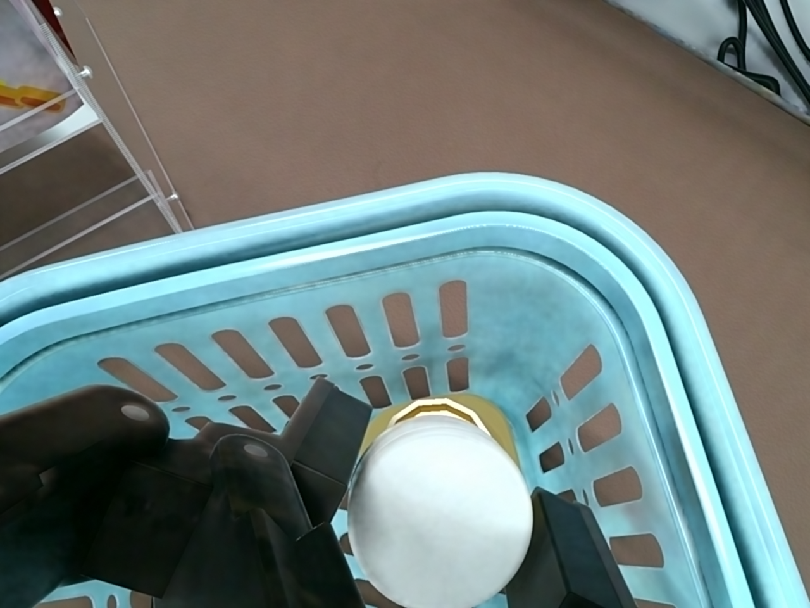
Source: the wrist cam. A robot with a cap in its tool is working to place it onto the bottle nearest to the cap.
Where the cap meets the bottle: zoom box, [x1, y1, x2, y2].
[320, 228, 700, 608]
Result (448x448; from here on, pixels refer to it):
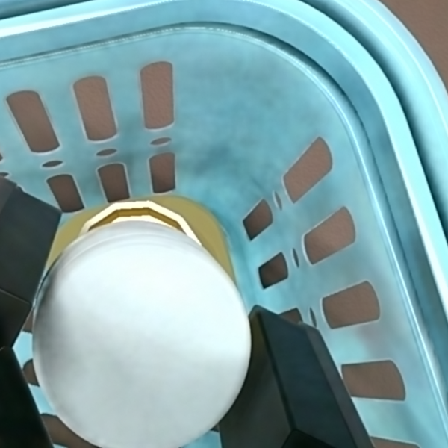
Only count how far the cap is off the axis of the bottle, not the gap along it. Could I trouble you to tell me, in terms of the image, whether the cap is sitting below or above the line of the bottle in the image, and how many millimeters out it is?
Below, 13.8 mm
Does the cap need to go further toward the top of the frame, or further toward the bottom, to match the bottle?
Further toward the top
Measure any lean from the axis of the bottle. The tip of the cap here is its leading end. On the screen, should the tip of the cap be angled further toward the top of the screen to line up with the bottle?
No
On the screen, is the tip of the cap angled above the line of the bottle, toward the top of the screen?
Yes
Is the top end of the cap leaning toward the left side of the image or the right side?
Right side
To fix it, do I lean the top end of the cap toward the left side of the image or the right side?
Left side
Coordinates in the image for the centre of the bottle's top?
(136, 268)
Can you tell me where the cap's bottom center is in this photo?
(134, 321)
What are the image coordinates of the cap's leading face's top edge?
(135, 219)
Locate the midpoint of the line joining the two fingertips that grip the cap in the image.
(138, 289)
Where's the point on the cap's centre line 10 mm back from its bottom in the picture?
(139, 334)
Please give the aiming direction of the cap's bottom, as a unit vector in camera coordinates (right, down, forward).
[-0.04, 0.04, 1.00]
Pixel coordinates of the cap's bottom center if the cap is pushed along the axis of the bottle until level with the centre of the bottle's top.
(139, 328)
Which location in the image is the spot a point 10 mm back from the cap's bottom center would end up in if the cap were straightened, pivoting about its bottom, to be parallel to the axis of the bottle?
(132, 318)
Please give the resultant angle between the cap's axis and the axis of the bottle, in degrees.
18
